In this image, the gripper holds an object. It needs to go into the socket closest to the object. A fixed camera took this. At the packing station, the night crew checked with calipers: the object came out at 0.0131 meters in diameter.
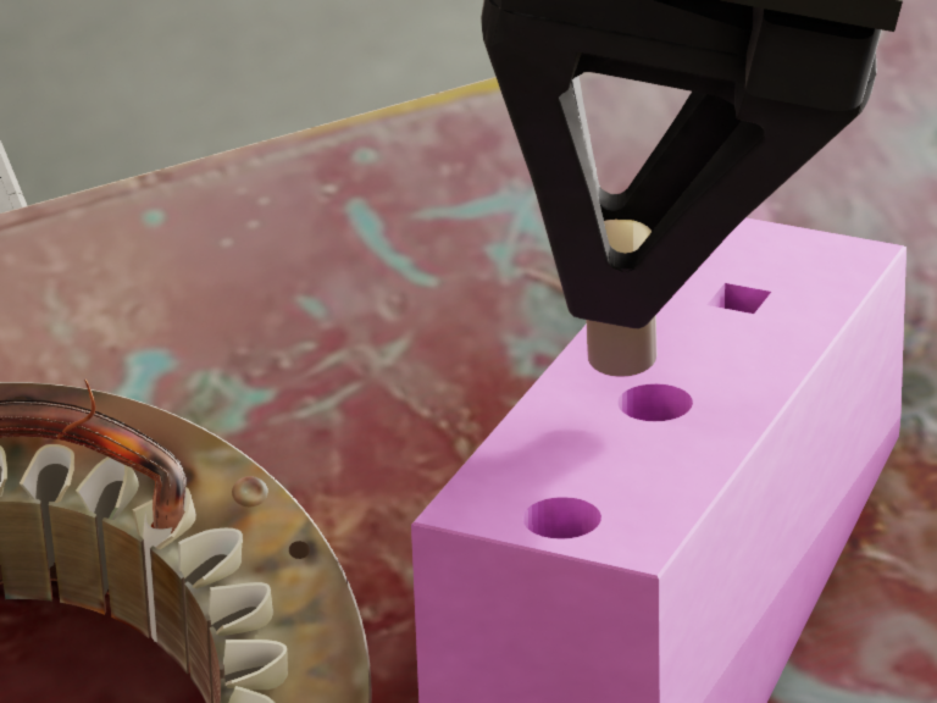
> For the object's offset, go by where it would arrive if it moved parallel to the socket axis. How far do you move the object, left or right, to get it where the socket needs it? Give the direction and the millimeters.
6 mm right

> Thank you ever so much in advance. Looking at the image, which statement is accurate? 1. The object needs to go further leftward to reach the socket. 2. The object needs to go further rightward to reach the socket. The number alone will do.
2

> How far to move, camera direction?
6 mm away from the camera.

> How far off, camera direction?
6 mm too close to the camera.

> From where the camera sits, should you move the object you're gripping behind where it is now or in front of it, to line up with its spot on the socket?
Behind

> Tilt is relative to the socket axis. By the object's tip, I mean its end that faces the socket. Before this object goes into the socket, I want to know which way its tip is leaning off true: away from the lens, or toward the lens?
Away from the lens

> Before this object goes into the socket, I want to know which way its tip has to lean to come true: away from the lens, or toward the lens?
Toward the lens
